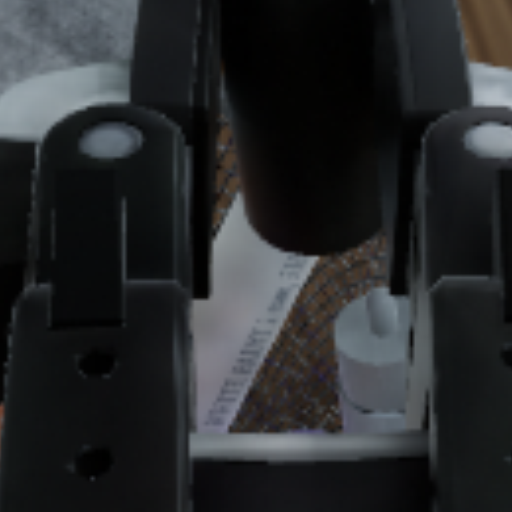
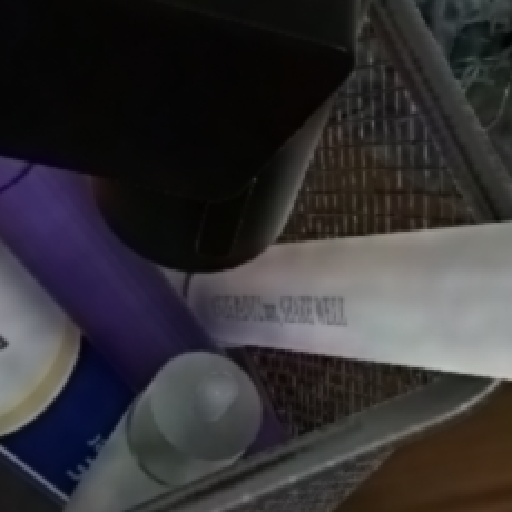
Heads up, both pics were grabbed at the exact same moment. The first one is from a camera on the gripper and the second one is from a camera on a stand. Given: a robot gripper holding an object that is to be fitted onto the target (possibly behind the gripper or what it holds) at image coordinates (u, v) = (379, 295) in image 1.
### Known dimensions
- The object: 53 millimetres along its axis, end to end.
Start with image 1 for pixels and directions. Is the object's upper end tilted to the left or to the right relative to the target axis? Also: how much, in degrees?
left, 0.6°
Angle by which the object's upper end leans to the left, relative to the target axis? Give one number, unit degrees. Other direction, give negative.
0.6
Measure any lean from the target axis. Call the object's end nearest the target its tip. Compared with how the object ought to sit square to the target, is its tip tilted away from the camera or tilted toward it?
Toward it
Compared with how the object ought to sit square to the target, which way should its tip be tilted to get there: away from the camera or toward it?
Away from the camera
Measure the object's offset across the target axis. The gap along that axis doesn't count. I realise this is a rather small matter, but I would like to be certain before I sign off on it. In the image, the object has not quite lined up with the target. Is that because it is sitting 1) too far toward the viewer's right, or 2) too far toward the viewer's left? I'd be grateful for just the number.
2
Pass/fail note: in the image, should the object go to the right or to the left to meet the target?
To the right
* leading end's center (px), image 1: (320, 196)
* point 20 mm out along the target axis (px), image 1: (374, 227)
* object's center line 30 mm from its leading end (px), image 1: (296, 16)
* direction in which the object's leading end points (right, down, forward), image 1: [0.02, 0.66, 0.75]
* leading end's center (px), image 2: (191, 181)
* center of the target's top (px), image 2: (219, 383)
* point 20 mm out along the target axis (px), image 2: (215, 307)
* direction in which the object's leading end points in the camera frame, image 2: [-0.17, 0.24, 0.96]
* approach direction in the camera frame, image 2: [0.03, 0.23, 0.97]
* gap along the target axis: 32.9 mm
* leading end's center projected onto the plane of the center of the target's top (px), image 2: (204, 333)
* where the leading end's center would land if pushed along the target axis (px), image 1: (335, 312)
